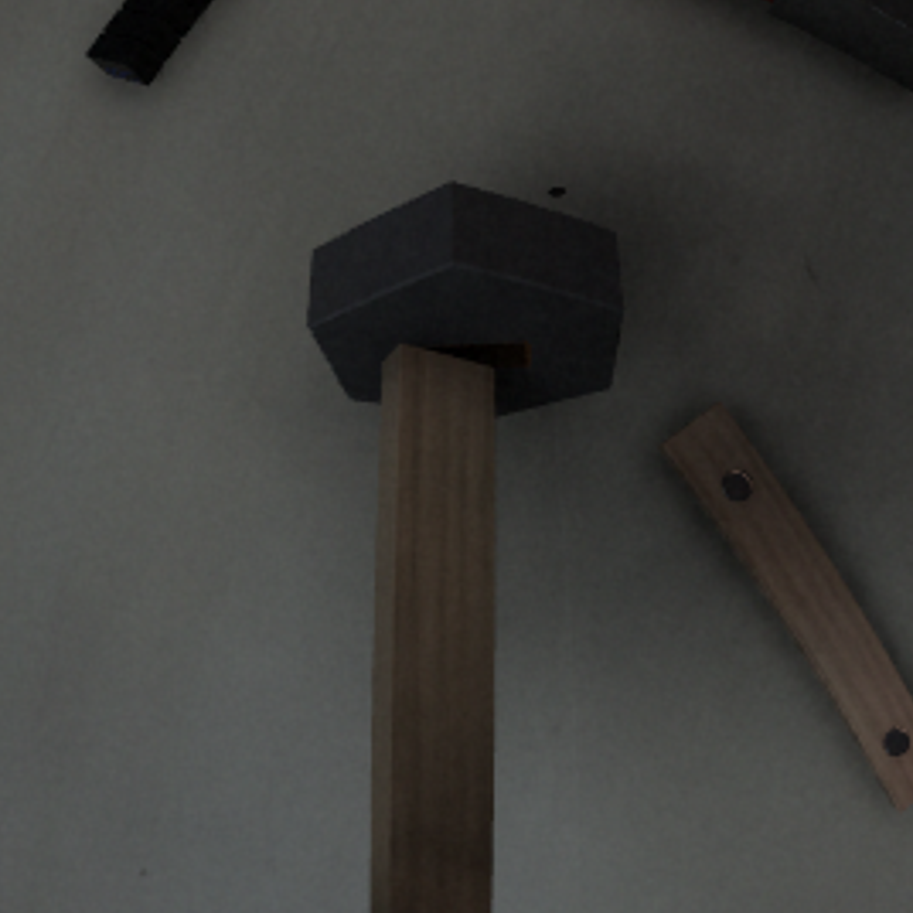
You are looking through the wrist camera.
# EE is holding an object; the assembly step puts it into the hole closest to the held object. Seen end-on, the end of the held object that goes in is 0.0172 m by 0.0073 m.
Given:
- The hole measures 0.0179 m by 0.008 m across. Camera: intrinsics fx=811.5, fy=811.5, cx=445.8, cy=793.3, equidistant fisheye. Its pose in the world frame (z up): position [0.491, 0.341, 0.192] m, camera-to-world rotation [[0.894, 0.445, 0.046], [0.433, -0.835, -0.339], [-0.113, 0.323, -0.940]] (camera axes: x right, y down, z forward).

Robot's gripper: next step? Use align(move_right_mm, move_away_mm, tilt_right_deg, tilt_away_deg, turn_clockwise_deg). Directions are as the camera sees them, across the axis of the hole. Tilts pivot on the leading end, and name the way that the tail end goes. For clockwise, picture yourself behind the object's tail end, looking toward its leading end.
align(5.3, 0.1, 1, 1, -35)

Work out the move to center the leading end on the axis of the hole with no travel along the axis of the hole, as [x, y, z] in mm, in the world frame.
[4.7, 2.3, -0.7]

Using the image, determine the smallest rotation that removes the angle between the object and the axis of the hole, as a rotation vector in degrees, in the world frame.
[1, 1, 1]

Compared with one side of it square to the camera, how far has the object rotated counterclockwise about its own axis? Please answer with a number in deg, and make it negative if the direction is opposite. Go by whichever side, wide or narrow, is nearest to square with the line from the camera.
-27.1

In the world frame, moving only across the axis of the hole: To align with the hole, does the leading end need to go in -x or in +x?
+x

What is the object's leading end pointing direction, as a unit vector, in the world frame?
[-0.44, 0.84, -0.31]

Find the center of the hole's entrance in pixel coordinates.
(471, 356)

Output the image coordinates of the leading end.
(439, 363)

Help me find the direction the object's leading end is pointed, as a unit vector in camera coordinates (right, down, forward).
[0.01, -1.00, -0.01]
